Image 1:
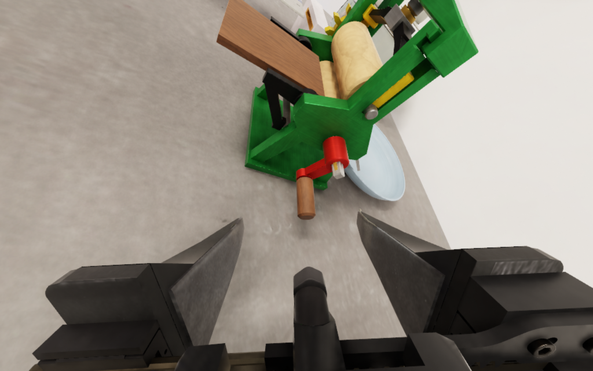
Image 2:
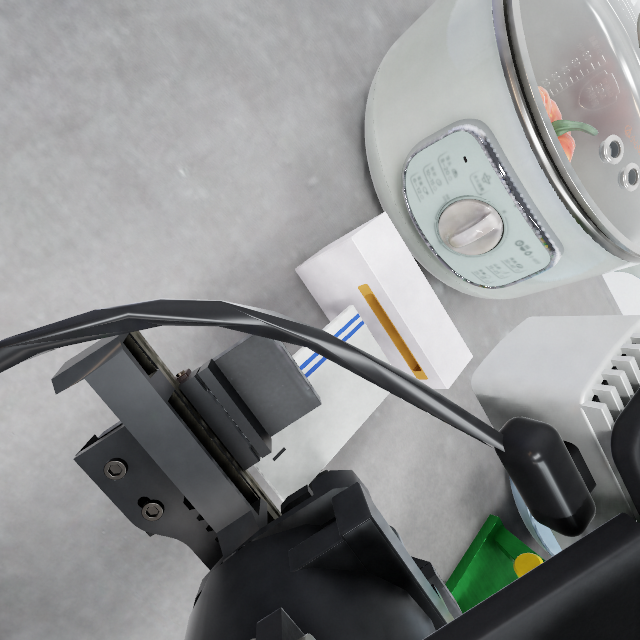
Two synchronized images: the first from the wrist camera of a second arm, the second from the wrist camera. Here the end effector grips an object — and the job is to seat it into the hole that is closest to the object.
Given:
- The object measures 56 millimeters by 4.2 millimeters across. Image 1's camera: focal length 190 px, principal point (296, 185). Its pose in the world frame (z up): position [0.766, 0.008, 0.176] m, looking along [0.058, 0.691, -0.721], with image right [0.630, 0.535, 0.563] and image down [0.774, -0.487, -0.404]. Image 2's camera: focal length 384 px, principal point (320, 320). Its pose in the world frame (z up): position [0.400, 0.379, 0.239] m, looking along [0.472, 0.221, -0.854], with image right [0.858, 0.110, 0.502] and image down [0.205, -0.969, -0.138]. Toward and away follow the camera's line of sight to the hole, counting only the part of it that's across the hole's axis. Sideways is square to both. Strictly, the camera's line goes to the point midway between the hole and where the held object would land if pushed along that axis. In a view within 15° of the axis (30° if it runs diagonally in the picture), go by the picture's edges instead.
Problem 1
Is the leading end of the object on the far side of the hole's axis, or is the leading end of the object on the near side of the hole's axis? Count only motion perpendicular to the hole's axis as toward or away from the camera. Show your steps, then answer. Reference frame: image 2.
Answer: Image 2: leading end at (376, 343), hole at (393, 333)
Image 1: leading end at (302, 9), hole at (309, 19)
Let g be the gap along the axis, d the offset away from image 2's camera, and s the offset to the right in image 2
s ≈ -3.4 mm
In image 2 it looks 11.1 mm out along the axis: 0.82 g + 0.58 d = 11.1
In image 1 it looks -5.5 mm across the axis (down is positive): 0.99 d - 0.13 s = -5.5
Solving: g = 17.8 mm, d = -6.0 mm
=> Near side
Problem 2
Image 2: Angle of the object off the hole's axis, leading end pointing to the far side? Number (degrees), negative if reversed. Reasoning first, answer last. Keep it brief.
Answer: If it were straight, the object would be seen about 57° from end-on
It's seen about 58° from end-on
Its tail end leans 58 - 57 = 1° to the far side, so its leading end points to the near side
=> -1
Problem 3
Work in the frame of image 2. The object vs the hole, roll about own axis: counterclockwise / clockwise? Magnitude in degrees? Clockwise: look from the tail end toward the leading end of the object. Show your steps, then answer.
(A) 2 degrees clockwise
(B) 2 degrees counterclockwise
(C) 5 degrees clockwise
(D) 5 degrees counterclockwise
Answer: Across its leading end, its midline runs from (352, 305) to (398, 379)
Matched to the hole, that would run from (351, 305) to (399, 379)
So it's rolled about 2° clockwise
=> A
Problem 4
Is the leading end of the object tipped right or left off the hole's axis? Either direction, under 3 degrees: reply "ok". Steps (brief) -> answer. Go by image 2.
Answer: Leading end at (376, 343)
50 mm back along its center line: (319, 400)
If it were straight, that would be at (320, 400)
The difference has a component of 0.5 px left
At about 1.91 px/mm, that's 0.5 / 1.91 = 0.3 mm
Its tail end leans asin(0.3 / 50) = 0° that way
=> ok
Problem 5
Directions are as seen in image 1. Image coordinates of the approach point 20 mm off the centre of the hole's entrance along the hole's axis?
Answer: (300, 12)
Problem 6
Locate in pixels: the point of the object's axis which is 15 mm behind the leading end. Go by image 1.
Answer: (295, 3)
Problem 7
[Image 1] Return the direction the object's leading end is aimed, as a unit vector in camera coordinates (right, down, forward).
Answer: [0.83, 0.16, 0.54]
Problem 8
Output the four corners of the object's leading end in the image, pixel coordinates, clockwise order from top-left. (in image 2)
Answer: (350, 306), (354, 305), (401, 379), (396, 378)
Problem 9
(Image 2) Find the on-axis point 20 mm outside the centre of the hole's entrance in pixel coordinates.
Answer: (374, 353)
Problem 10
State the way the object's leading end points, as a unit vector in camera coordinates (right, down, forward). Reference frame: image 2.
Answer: [0.67, -0.58, 0.47]
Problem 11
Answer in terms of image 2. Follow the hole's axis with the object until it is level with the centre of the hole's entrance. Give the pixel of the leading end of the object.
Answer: (393, 325)
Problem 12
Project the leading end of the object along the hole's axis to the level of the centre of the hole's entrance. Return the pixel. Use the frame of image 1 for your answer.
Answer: (310, 15)
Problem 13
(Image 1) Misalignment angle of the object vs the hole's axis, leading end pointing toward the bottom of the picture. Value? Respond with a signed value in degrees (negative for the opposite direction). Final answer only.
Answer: -1
